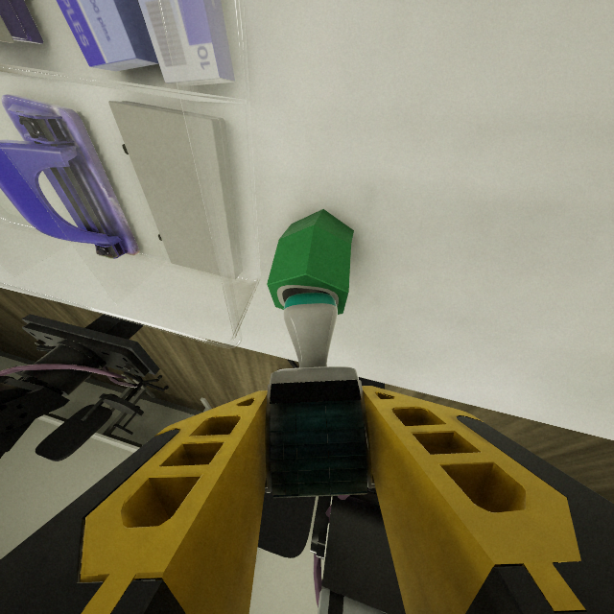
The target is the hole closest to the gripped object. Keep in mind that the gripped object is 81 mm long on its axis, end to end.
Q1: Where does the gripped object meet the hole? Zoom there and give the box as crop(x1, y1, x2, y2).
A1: crop(90, 220, 450, 580)
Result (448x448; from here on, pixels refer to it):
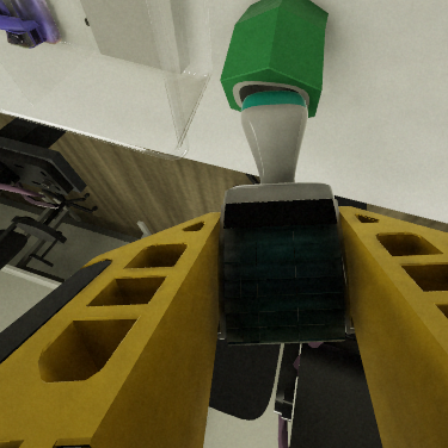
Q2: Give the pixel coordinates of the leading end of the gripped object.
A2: (273, 99)
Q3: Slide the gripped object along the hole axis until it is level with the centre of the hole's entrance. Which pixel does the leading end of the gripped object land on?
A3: (274, 95)
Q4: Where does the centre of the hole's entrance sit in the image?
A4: (270, 100)
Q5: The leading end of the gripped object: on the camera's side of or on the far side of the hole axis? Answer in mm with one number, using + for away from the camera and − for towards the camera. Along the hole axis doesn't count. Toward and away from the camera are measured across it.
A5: -5
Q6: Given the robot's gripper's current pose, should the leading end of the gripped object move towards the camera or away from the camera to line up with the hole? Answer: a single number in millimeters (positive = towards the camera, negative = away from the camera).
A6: -5
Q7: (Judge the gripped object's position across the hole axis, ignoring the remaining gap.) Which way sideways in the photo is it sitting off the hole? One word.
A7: right
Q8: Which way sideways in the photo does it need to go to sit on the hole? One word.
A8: left
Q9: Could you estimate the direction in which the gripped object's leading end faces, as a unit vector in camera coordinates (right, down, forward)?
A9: [-0.04, -0.88, 0.48]
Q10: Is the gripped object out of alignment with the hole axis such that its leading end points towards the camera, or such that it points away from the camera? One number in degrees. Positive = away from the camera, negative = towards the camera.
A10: 1
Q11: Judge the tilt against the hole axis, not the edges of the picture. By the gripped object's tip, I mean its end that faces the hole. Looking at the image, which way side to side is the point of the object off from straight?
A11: Left
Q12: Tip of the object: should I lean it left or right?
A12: Right.
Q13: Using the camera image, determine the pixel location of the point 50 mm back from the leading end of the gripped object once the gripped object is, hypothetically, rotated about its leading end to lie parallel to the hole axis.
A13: (254, 224)
